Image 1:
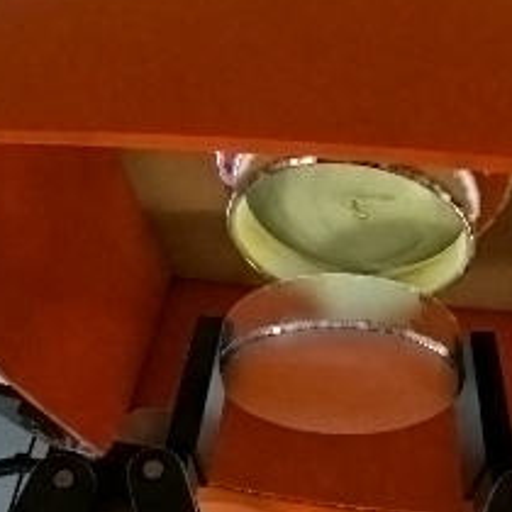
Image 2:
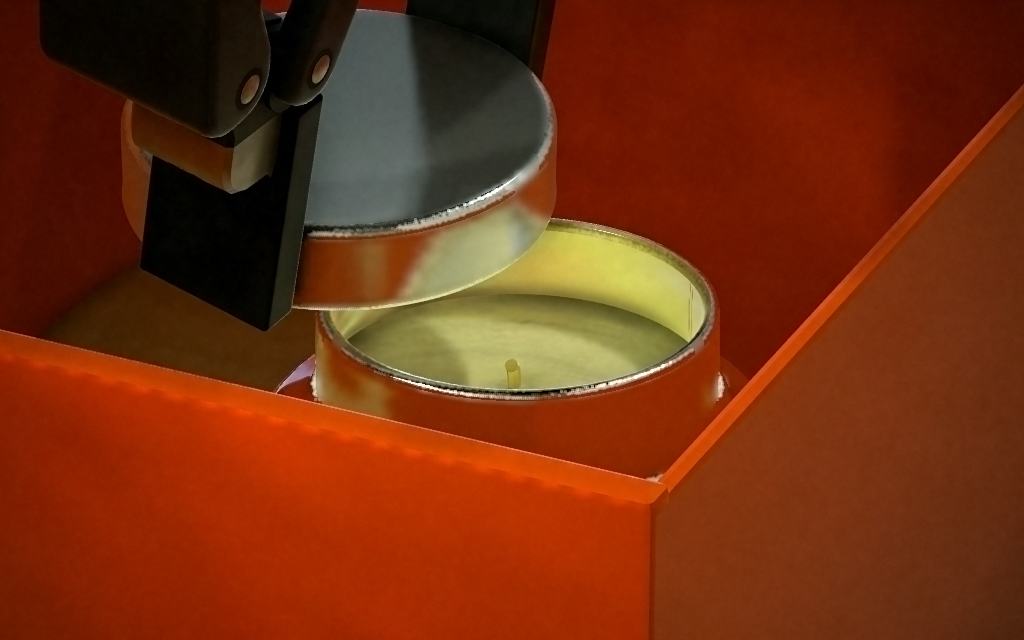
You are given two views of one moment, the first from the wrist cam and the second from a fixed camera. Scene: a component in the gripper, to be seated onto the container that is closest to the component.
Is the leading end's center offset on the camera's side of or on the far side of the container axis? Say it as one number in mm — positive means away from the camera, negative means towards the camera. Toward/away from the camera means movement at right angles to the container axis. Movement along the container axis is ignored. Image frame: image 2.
+14.4
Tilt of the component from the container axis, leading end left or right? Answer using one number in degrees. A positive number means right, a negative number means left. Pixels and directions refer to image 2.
-1
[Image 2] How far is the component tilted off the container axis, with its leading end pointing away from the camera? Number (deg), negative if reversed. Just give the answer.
+8
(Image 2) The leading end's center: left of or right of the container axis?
left
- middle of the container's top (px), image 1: (348, 247)
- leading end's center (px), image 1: (341, 345)
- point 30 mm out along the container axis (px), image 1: (329, 365)
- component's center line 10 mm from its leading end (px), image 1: (340, 378)
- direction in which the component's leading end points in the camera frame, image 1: [0.05, -0.73, 0.68]
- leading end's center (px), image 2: (339, 191)
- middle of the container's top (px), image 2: (517, 300)
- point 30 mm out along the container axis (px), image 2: (519, 110)
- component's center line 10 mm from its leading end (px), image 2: (339, 133)
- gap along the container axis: 10.8 mm
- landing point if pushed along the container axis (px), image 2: (340, 257)
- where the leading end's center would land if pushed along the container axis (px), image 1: (347, 310)
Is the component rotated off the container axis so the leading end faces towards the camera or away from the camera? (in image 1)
away
